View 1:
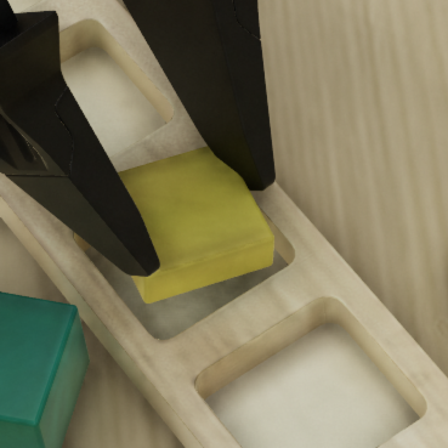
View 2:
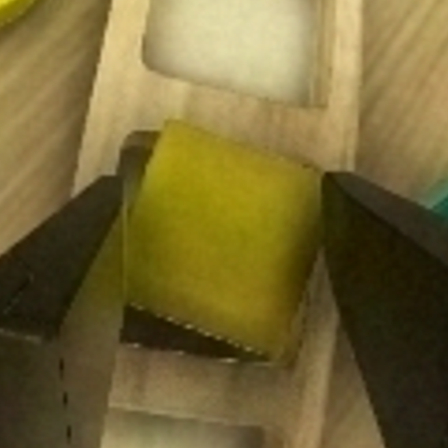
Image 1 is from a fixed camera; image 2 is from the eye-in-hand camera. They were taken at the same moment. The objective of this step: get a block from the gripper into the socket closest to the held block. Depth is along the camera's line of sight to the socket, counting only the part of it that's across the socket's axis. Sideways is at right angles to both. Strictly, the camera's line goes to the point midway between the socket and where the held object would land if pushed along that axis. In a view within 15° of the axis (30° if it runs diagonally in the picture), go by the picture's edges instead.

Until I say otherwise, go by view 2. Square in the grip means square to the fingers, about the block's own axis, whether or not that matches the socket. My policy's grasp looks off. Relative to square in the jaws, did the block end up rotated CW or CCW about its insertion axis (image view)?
CW
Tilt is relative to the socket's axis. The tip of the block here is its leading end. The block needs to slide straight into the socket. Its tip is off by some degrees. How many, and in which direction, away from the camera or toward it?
7 degrees, away from the camera.
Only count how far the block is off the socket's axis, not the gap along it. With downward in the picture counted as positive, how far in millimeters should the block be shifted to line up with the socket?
+1 mm
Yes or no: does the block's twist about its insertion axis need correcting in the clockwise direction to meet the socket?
No
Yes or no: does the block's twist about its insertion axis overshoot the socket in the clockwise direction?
Yes
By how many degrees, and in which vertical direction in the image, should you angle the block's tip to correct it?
4° up
